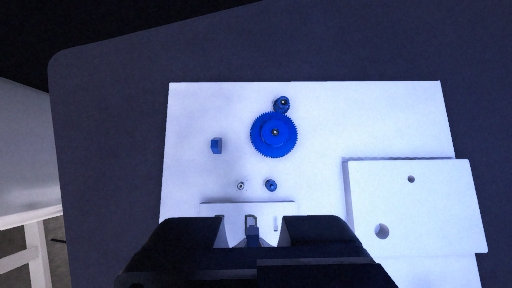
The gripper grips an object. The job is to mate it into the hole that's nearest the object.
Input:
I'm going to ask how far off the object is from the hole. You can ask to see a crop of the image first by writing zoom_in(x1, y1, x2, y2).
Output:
zoom_in(210, 170, 310, 270)
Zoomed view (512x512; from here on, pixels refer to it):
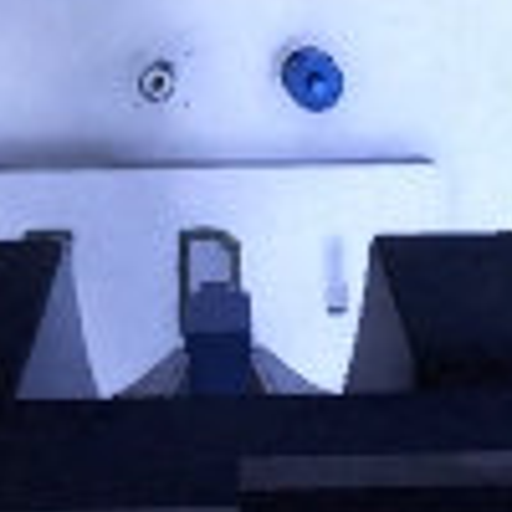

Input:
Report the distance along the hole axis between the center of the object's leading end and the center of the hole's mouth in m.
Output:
Hard to tell at this size: about 0.0060 to 0.0270 m. A closer look would settle it.

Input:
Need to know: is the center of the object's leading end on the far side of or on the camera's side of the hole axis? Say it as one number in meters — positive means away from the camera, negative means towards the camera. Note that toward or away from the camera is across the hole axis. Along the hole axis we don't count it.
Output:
0.0015

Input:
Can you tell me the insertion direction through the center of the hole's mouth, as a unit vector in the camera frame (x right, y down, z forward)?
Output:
[-0.01, 0.14, 0.99]

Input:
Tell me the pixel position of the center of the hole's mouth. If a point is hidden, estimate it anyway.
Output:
(209, 281)

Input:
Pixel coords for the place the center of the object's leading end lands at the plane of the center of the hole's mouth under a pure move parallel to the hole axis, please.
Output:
(220, 288)

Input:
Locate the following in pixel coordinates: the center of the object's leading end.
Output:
(219, 324)

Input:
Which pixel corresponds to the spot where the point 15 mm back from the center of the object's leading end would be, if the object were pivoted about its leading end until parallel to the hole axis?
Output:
(218, 360)

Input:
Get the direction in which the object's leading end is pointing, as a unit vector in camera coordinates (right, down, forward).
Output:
[-0.02, 0.13, 0.99]

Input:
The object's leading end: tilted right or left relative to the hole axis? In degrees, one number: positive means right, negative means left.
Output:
-1
